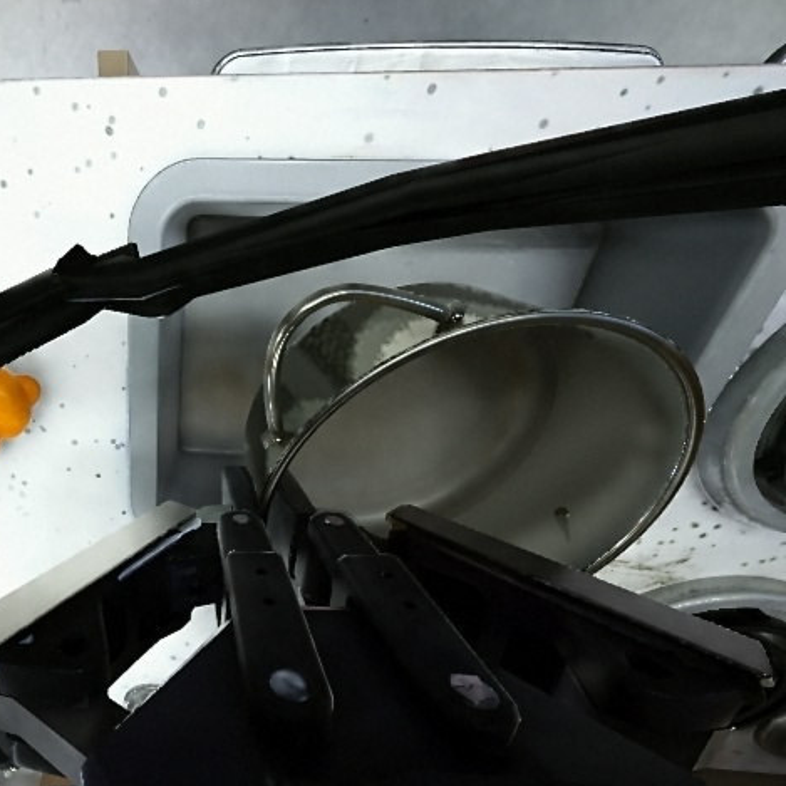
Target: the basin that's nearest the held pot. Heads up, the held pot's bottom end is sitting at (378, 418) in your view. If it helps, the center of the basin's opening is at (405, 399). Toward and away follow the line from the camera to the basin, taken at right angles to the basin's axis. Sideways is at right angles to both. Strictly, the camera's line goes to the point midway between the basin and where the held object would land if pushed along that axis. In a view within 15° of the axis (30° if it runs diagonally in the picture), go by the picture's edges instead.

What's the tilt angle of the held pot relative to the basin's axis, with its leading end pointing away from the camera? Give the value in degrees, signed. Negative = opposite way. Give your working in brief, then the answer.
If it were straight, the held pot would be seen about 32° from end-on
It's seen about 40° from end-on
Its back end leans 40 - 32 = 8° away from the camera, so its leading end points toward the camera
=> -8

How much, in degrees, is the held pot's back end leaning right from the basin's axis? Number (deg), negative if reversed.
+1
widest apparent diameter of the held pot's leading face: 271 px
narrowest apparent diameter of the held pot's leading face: 193 px
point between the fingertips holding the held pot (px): (255, 490)
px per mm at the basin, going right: 2.4
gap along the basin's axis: 19.4 mm
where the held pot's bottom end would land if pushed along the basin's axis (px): (364, 400)
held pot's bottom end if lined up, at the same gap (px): (422, 417)
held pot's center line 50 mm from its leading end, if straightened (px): (429, 482)
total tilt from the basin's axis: 8°
